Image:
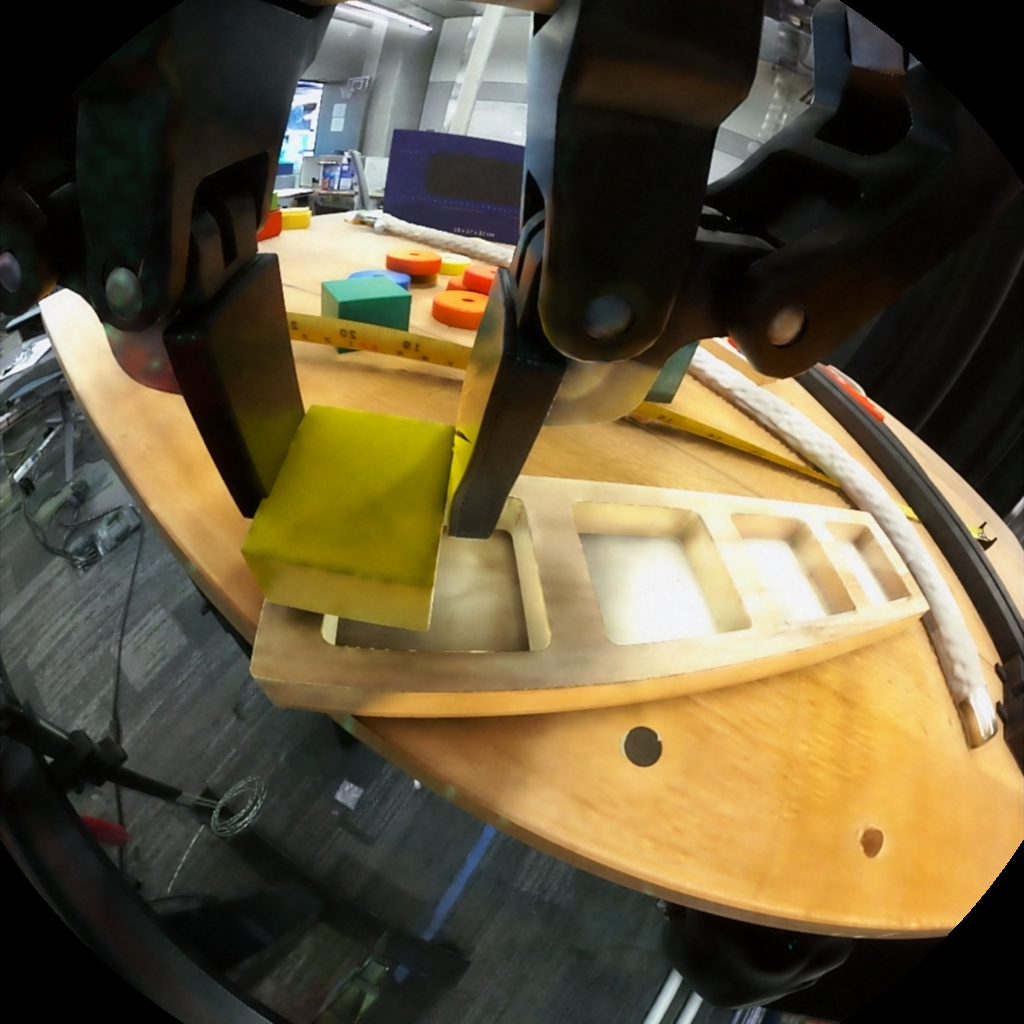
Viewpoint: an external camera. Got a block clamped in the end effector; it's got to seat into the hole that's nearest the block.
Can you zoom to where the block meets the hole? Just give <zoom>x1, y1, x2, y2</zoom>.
<zoom>80, 310, 620, 850</zoom>
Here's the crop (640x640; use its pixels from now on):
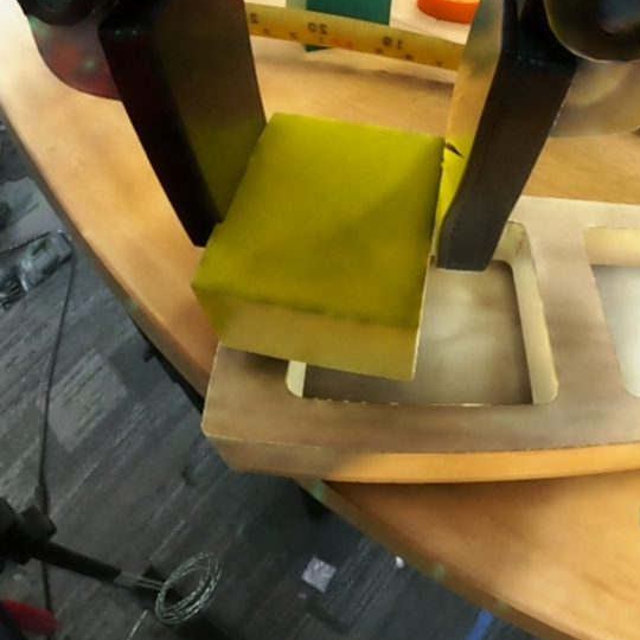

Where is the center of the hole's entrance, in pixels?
(423,296)

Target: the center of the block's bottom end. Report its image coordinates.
(336,269)

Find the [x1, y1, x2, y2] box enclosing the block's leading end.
[221, 181, 438, 382]

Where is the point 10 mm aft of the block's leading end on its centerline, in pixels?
(332,229)

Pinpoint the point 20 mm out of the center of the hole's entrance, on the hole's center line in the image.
(435,204)

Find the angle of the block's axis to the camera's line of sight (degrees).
33.5

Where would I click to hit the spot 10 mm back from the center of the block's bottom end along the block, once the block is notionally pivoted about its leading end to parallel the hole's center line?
(333,223)

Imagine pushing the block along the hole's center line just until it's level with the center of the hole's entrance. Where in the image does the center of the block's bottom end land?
(338,288)

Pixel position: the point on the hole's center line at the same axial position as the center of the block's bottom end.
(425,278)

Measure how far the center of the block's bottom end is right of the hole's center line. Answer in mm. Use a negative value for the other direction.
-14

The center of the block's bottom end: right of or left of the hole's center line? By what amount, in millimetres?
14 mm left

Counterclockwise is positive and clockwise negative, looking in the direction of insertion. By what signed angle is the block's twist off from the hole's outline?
-6.9°

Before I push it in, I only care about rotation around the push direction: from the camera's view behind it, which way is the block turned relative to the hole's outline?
Clockwise

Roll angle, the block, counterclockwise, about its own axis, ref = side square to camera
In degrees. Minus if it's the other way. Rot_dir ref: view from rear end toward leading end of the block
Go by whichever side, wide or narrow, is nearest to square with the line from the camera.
-19.4

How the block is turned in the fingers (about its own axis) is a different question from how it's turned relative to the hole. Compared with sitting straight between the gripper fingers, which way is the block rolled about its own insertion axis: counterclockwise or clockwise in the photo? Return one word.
clockwise

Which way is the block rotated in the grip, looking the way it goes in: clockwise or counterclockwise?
clockwise

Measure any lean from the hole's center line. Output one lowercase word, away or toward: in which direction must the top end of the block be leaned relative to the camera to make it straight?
away
